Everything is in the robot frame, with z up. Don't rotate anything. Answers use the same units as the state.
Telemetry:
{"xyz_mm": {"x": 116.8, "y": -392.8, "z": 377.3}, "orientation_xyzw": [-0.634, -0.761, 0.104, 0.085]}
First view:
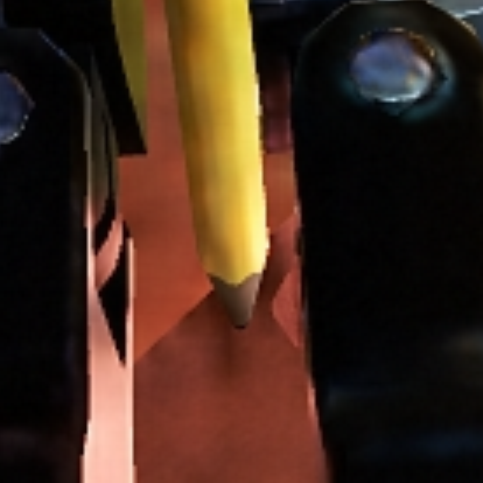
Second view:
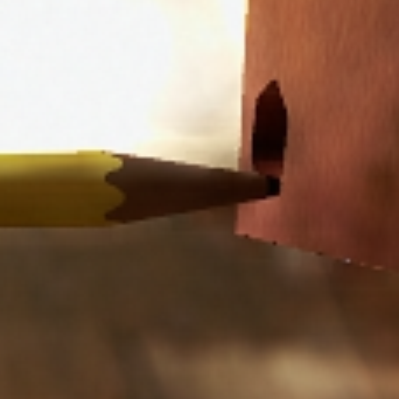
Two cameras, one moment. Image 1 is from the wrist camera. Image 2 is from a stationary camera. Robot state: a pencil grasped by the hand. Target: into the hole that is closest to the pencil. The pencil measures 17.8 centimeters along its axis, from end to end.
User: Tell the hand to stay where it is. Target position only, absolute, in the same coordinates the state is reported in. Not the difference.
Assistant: {"x": 116.8, "y": -392.8, "z": 377.3}
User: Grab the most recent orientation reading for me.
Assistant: [-0.634, -0.761, 0.104, 0.085]
